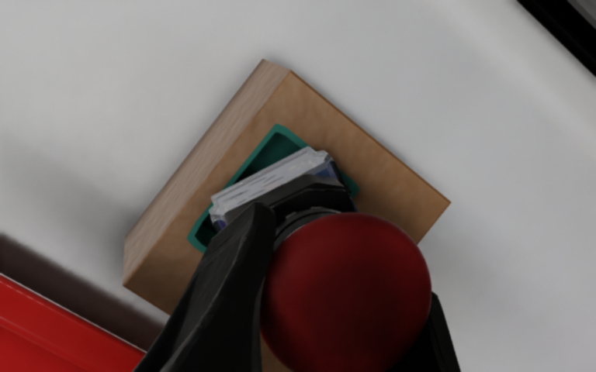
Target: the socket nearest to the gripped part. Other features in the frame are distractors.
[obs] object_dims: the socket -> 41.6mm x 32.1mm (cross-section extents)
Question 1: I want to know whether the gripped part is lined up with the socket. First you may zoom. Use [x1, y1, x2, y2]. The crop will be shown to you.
[150, 82, 440, 372]
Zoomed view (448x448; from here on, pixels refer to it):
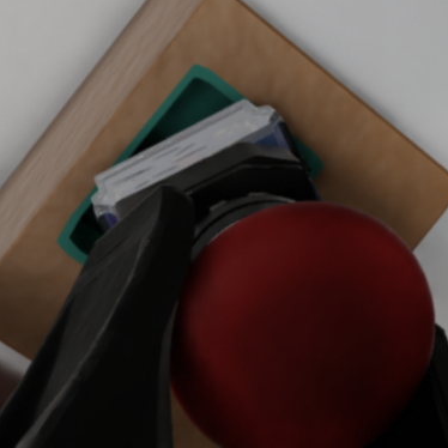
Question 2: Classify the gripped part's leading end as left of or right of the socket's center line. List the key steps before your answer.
Leading end at (200, 198), socket at (192, 202)
Gap along the axis ≈ 2.5 mm
Pushed straight in, it lands at (198, 194)
Its miss has a component of 6.1 px right
Scale that way ≈ 4.95 px/mm
Offset = 6.1 / 4.95 = 1.2 mm
Answer: right
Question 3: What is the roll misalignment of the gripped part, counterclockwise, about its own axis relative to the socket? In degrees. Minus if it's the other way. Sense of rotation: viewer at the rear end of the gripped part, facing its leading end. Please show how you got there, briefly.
Across its leading end, its midline runs from (125, 237) to (274, 159)
Matched to the socket, that would run from (148, 263) to (252, 132)
So it's rolled about 25° clockwise
Answer: -25
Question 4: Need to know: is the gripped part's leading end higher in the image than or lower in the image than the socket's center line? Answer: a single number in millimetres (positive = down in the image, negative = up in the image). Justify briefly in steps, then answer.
Leading end at (200, 198), socket at (192, 202)
Gap along the axis ≈ 2.5 mm
Pushed straight in, it lands at (198, 194)
Its miss has a component of 6.9 px up in the image
Scale that way ≈ 4.83 px/mm
Offset = 6.9 / 4.83 = 1.4 mm
Answer: -1.4
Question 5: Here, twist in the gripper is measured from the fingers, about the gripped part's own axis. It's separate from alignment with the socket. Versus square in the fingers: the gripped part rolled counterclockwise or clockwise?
clockwise
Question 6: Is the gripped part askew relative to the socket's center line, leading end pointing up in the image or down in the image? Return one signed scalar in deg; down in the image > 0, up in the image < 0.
0
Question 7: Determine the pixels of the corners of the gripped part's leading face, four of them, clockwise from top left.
(92, 176), (245, 97), (302, 218), (156, 296)
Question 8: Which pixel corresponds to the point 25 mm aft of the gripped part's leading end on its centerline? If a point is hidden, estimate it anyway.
(228, 237)
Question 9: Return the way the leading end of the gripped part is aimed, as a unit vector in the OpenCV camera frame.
[-0.22, -0.24, 0.95]
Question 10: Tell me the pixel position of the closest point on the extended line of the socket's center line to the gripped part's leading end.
(194, 205)
